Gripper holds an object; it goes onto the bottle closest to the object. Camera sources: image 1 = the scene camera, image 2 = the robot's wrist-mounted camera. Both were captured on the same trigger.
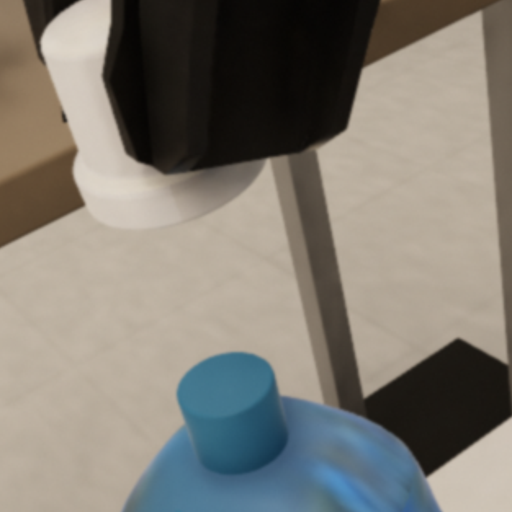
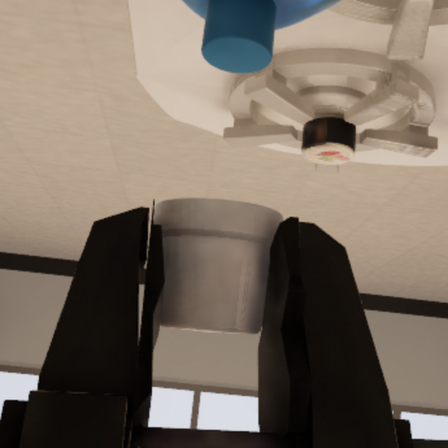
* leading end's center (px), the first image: x=177, y=174
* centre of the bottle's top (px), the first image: x=224, y=382
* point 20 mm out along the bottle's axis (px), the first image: x=193, y=275
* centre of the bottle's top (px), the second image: x=236, y=57
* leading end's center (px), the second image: x=219, y=210
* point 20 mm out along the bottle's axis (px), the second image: x=226, y=142
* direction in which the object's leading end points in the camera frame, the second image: [0.08, -0.98, 0.18]
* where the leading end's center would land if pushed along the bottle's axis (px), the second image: x=237, y=52
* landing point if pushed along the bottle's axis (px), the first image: x=234, y=375
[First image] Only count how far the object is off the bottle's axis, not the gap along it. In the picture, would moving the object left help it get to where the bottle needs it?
Yes
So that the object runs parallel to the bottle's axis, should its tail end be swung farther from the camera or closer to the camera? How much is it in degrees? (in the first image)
farther, 3 deg
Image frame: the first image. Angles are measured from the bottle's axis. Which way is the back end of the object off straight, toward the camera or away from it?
Toward the camera, by 3°.
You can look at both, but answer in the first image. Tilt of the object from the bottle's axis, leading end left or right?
right
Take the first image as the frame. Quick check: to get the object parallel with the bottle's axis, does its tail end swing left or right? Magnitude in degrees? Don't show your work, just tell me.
right, 4 deg
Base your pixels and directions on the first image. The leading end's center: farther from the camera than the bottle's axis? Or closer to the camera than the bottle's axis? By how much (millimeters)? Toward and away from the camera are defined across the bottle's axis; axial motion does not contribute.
farther, 0.8 mm
